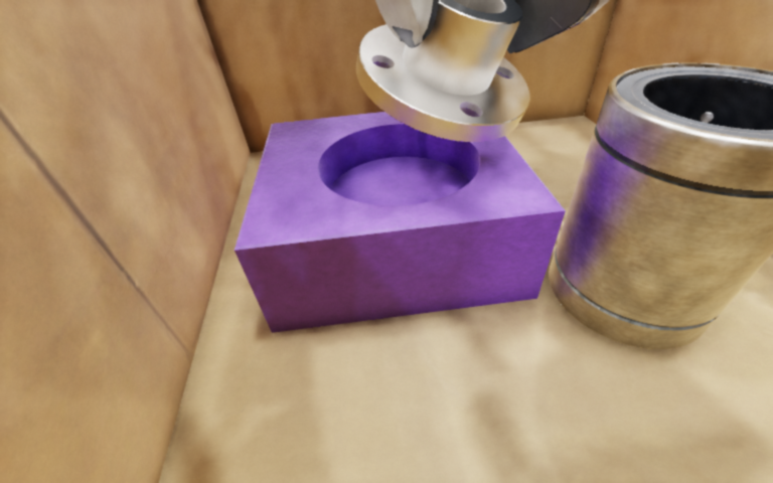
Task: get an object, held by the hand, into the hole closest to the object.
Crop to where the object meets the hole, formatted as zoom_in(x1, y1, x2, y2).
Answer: zoom_in(180, 0, 640, 460)
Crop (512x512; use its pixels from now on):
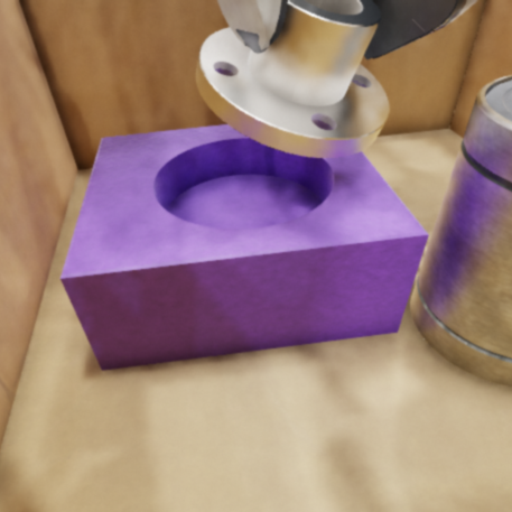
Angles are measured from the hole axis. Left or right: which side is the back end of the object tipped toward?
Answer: Right
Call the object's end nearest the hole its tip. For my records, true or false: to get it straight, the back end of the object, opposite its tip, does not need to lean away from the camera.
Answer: False
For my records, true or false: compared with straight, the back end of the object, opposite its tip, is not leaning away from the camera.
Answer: True
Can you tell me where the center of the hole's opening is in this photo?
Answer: (242, 176)
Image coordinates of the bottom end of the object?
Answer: (289, 95)
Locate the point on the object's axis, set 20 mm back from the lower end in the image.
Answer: (316, 22)
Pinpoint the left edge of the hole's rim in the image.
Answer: (154, 178)
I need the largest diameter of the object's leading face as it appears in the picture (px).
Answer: 192 px
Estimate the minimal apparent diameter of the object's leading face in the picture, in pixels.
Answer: 98 px
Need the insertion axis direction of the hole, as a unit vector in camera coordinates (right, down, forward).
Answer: [0.06, 0.75, 0.66]
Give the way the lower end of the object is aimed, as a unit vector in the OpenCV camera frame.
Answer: [-0.22, 0.58, 0.78]
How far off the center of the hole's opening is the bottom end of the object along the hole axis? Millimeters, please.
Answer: 25.8 mm
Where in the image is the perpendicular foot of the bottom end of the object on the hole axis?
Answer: (239, 97)
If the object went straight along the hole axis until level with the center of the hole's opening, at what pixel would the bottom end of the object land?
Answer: (287, 175)
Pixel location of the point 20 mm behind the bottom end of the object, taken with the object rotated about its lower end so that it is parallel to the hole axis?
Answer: (292, 15)
